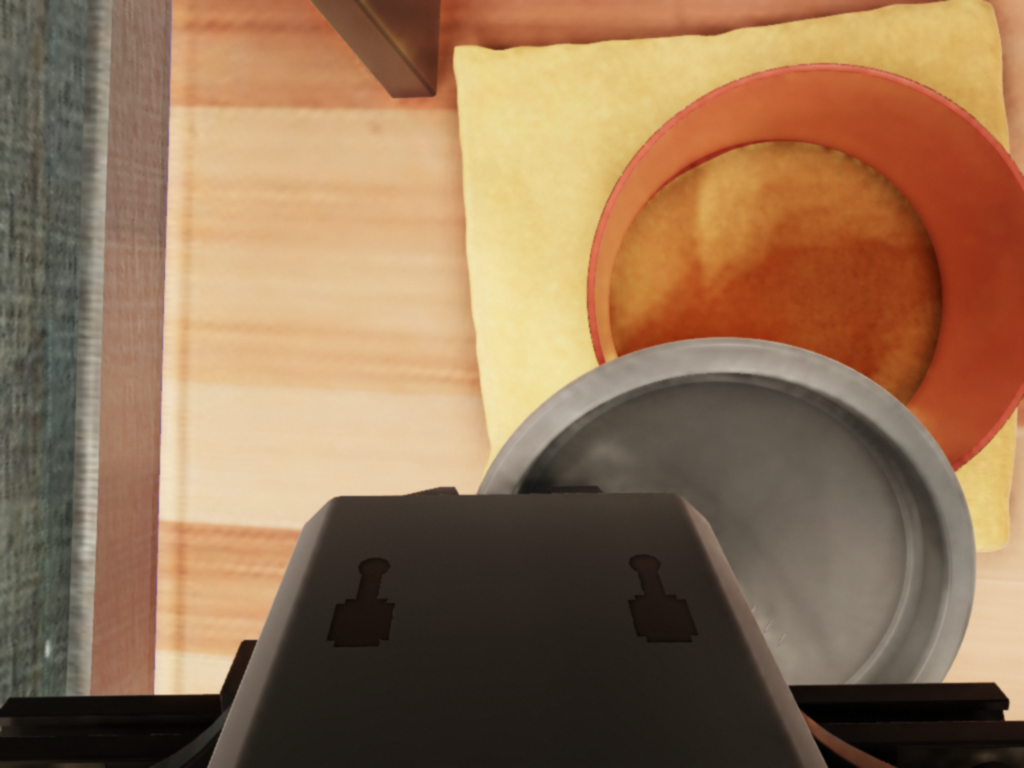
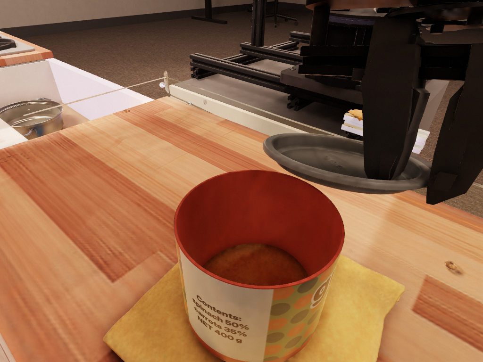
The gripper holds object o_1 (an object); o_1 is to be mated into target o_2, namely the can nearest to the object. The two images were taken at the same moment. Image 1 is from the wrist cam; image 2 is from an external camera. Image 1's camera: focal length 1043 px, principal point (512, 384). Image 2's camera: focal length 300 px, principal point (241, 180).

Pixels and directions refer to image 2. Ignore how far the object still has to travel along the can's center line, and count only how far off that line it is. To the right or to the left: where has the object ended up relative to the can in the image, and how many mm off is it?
To the right, 27.7 mm

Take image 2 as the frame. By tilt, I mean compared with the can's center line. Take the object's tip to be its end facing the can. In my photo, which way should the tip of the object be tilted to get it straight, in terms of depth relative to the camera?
Away from the camera

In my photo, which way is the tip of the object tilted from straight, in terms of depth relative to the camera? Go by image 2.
Toward the camera

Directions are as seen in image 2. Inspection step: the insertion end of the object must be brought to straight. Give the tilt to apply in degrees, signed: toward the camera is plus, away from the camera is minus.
-15°

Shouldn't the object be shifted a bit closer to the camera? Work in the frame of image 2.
Yes

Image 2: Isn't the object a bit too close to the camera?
No

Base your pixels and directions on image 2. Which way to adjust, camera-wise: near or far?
Near.
